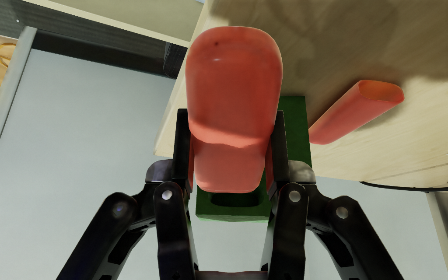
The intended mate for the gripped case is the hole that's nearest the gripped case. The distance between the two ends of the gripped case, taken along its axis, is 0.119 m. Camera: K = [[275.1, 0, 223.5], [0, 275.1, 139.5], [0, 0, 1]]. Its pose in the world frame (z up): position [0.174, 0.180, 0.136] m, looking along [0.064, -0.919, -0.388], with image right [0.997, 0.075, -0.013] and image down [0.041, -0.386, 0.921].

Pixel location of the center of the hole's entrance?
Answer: (236, 193)

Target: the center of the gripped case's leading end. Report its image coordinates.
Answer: (227, 180)

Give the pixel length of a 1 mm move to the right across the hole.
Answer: 1.3

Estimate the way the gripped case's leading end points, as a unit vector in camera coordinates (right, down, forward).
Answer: [-0.01, 0.53, 0.85]

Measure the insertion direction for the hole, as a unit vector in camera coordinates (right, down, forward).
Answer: [0.01, 0.39, 0.92]

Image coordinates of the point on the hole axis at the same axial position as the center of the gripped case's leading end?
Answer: (237, 184)

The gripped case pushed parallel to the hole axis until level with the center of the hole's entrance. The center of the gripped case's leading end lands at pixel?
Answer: (227, 190)

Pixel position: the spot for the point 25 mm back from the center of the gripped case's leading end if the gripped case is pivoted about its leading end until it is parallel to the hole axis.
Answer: (227, 170)

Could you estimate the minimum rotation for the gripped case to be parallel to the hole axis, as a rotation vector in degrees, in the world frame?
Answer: [9, 1, 1]

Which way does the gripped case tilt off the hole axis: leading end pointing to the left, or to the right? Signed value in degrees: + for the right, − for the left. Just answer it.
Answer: -1

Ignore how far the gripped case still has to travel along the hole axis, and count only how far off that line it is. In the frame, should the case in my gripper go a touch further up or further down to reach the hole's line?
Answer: down

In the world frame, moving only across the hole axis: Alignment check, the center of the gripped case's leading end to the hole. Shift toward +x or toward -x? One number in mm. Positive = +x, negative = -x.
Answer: +6.7

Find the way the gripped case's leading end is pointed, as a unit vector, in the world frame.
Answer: [0.06, -0.99, 0.16]

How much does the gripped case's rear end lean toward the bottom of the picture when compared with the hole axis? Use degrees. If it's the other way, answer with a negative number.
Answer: -9
